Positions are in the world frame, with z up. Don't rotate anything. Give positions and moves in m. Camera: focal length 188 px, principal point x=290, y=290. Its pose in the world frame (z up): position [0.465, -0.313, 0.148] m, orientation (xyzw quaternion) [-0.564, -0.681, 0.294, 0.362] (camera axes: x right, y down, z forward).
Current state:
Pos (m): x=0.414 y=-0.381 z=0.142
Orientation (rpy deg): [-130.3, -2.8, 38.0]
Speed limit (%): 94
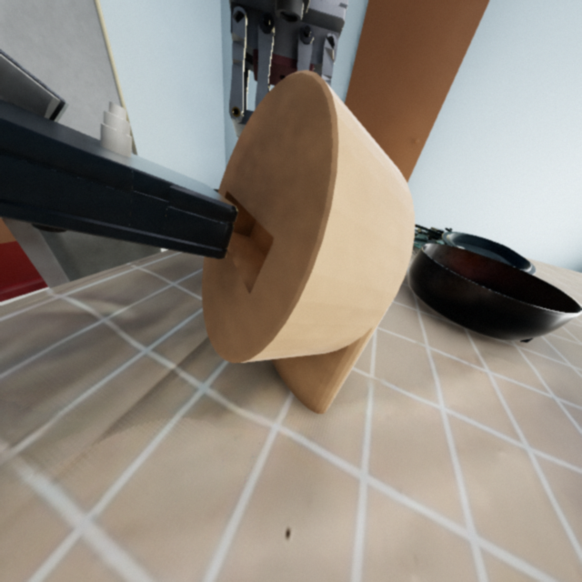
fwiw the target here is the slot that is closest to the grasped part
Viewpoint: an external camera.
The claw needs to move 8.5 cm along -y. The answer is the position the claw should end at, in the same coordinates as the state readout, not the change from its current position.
x=0.414 y=-0.466 z=0.142
